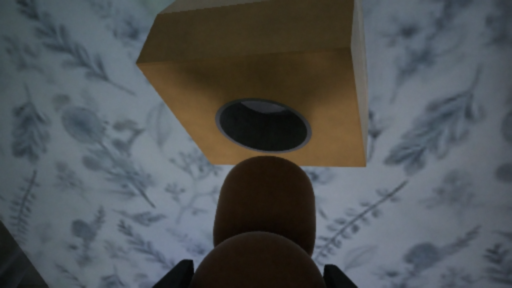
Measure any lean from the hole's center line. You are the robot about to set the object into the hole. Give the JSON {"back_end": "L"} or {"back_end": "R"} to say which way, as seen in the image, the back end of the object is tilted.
{"back_end": "R"}
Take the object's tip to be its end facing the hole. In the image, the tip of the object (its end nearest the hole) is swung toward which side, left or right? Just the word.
left
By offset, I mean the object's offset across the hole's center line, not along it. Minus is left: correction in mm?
-6.0 mm
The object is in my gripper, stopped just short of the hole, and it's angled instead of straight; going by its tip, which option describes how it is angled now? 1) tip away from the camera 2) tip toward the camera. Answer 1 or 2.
1
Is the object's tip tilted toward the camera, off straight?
No.
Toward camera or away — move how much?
1.3 mm toward the camera.
